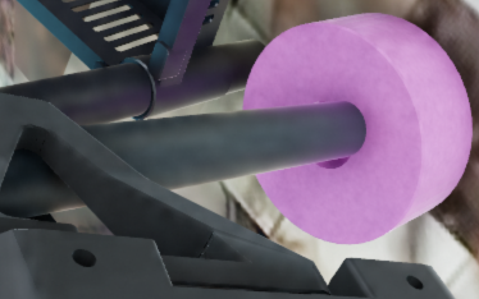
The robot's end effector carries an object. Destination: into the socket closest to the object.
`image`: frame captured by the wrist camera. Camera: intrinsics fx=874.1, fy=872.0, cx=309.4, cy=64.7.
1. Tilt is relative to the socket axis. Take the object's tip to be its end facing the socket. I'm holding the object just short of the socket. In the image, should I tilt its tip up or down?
Up
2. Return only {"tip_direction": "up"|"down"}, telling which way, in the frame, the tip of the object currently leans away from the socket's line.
{"tip_direction": "down"}
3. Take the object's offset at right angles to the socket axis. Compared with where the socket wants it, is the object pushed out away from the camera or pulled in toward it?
Pulled in
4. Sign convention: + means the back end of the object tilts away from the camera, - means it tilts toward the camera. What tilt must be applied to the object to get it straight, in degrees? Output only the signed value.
+4
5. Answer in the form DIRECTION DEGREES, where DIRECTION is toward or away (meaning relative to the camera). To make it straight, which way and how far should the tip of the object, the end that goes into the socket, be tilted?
toward 4
